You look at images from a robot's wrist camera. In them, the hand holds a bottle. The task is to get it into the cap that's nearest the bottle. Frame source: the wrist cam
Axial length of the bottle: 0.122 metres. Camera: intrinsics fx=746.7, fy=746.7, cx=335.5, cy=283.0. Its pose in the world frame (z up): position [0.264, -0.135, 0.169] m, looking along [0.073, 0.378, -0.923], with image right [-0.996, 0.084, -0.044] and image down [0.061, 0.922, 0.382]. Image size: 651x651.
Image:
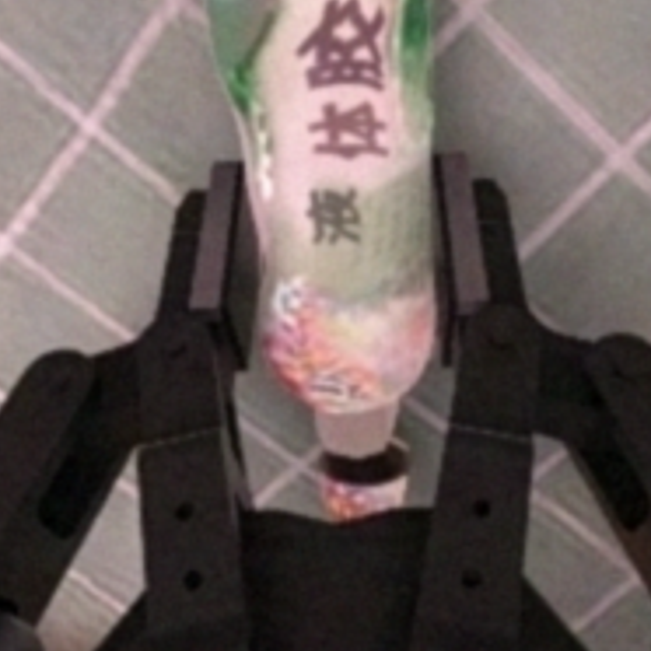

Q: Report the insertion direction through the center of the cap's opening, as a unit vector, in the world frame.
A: [0.06, 1.00, -0.01]

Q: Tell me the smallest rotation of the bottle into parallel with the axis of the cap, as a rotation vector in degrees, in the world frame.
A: [4, 0, -4]

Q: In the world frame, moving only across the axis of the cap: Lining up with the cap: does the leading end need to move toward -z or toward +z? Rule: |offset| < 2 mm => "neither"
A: -z

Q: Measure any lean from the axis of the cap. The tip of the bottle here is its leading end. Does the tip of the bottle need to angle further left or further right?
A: Further left

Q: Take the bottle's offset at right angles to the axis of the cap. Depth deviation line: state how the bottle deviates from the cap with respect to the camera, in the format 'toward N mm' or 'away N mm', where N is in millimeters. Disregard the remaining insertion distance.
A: toward 9 mm

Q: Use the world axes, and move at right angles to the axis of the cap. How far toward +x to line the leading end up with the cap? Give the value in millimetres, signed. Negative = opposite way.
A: -1

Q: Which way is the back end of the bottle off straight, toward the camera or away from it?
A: Toward the camera, by 4°.

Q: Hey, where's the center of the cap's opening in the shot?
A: (365, 459)

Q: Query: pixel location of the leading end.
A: (358, 431)

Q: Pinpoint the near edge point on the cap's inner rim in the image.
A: (365, 485)

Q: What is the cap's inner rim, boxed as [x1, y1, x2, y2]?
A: [325, 436, 404, 485]

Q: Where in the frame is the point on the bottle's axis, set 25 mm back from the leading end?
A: (349, 335)

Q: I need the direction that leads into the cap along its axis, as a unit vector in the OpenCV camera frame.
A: [0.02, 0.92, 0.39]

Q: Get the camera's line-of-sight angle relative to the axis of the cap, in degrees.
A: 53

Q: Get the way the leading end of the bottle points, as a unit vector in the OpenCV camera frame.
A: [0.09, 0.89, 0.45]

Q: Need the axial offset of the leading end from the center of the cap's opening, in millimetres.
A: 14

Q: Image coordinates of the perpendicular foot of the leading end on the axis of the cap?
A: (364, 410)

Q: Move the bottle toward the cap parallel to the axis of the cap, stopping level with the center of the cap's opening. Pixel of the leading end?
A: (359, 482)
